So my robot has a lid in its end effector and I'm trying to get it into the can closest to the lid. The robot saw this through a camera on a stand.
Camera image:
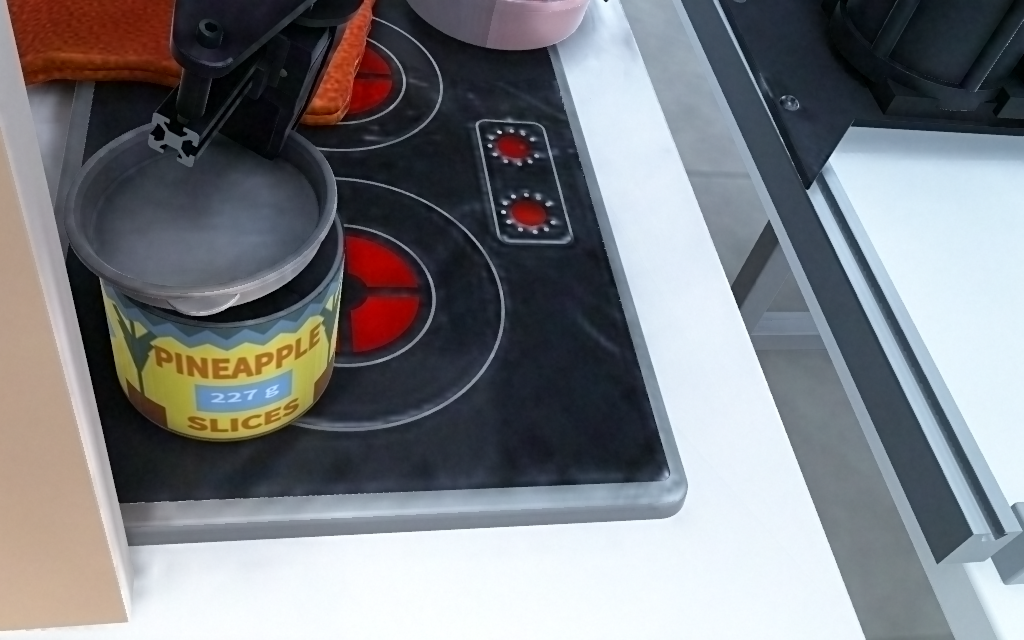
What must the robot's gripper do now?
Tilt the lid's top 7° to the right, pivoting on its bottom. Move the lid 3.5 mm to the right and 3.2 mm further from the camera. Then slide it straight in.
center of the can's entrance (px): (223, 234)
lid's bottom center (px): (209, 223)
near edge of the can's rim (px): (228, 322)
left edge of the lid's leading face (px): (87, 235)
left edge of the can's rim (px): (101, 236)
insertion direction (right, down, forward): [-0.20, 0.63, 0.75]
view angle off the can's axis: 44°
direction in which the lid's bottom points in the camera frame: [-0.08, 0.64, 0.77]
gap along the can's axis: 7.2 mm
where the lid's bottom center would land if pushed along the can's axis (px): (210, 243)
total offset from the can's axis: 4.7 mm
